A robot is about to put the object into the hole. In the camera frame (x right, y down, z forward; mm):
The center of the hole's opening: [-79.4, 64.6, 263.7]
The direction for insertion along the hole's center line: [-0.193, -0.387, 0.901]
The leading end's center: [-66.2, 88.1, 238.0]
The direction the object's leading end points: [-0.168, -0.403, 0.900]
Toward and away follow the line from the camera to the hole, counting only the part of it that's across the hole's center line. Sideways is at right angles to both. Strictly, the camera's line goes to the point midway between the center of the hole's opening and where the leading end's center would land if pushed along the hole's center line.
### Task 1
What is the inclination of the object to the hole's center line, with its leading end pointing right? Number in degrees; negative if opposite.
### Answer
+1.3
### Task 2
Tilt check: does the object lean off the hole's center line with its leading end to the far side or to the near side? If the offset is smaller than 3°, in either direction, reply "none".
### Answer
none
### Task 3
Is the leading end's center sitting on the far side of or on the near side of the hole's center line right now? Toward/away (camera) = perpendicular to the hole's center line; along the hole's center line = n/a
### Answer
Far side
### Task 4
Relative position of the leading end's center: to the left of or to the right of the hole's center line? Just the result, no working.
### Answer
Right
